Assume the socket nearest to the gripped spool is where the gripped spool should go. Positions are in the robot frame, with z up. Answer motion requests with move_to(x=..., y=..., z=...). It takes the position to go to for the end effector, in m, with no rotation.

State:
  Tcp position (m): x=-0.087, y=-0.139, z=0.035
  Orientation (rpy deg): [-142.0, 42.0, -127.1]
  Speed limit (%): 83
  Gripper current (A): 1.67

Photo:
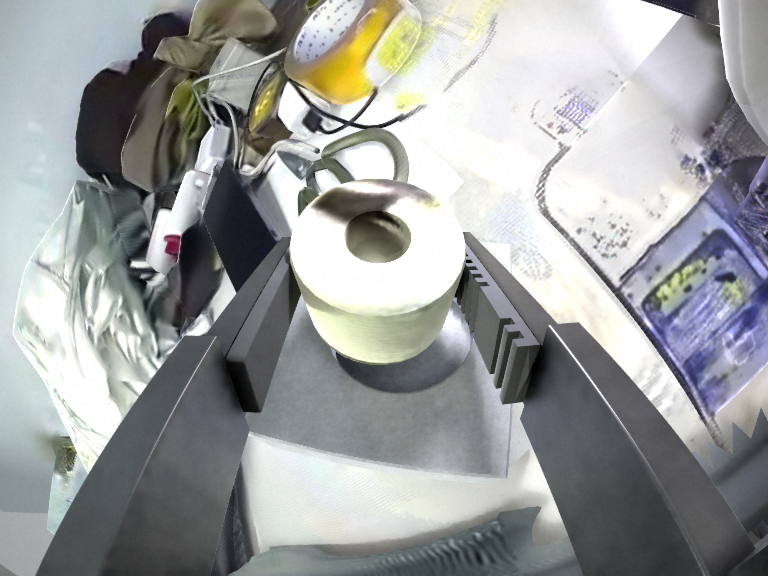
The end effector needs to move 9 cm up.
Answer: move_to(x=-0.087, y=-0.139, z=0.125)
